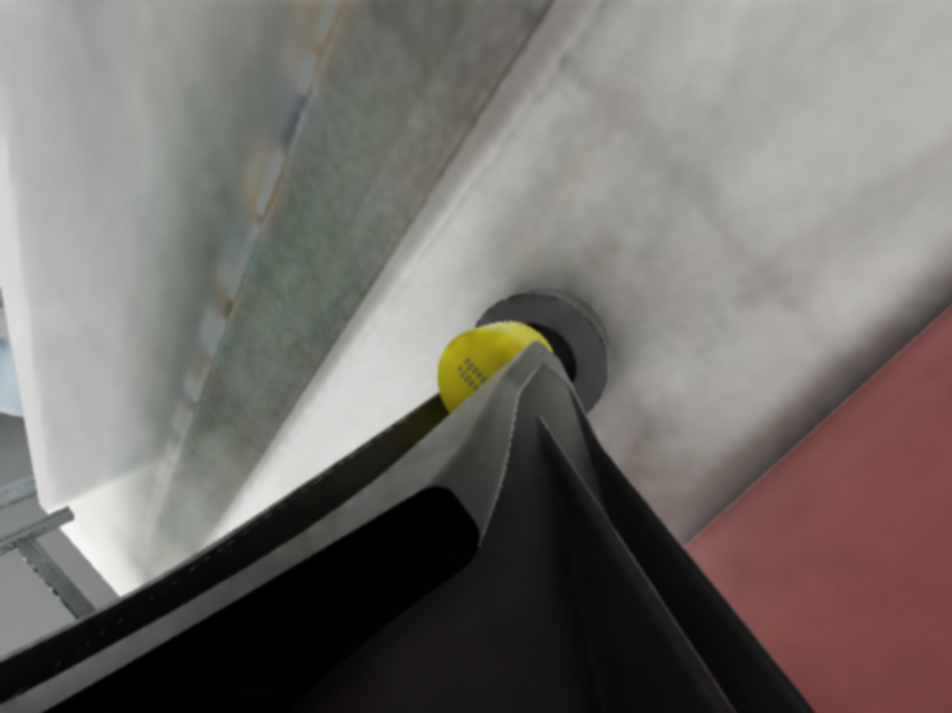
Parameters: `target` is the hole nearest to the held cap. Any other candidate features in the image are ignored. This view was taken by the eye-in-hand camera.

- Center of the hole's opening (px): (531, 366)
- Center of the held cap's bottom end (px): (510, 370)
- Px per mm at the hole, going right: 2.5
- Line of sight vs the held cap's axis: 27°
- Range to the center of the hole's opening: 12.7 cm
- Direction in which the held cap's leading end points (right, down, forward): [0.44, -0.22, 0.87]
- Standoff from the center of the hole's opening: 24.5 mm
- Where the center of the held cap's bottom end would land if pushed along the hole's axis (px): (531, 349)

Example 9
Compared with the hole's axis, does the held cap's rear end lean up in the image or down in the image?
Up

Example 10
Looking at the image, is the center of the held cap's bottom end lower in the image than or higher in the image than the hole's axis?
Higher

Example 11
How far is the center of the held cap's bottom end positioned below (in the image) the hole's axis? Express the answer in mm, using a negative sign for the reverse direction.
-7.1
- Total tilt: 7°
